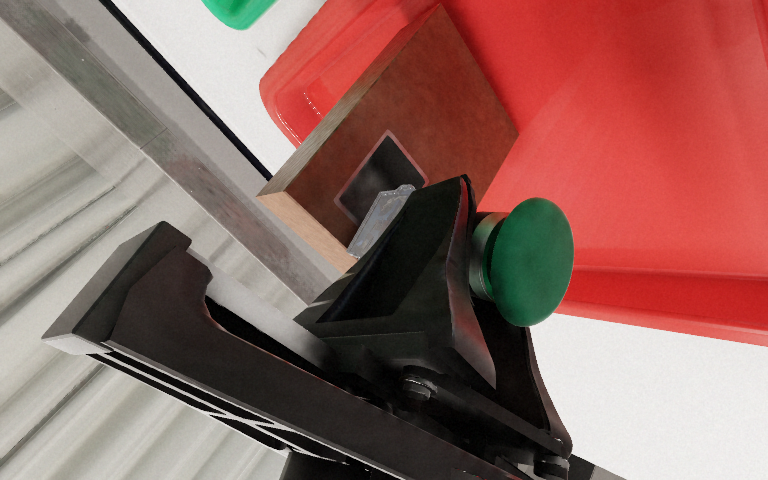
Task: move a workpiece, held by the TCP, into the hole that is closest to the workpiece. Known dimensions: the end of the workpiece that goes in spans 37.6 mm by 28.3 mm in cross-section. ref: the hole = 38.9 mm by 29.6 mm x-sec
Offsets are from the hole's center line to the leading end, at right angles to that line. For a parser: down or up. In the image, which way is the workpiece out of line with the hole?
down
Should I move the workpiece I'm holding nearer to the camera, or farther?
I should move it farther.
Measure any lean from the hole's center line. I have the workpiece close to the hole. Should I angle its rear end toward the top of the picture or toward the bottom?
Top
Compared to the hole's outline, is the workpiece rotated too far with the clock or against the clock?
against
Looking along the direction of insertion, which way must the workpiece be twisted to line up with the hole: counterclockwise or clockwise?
clockwise
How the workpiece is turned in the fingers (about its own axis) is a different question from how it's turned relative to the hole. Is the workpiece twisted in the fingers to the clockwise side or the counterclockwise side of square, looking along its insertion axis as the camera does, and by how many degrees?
the counterclockwise side, 6 degrees
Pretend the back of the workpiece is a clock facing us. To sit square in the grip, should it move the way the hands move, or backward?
It should move the way the hands move, 6°.
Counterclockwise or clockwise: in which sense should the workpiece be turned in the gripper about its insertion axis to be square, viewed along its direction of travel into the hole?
Clockwise
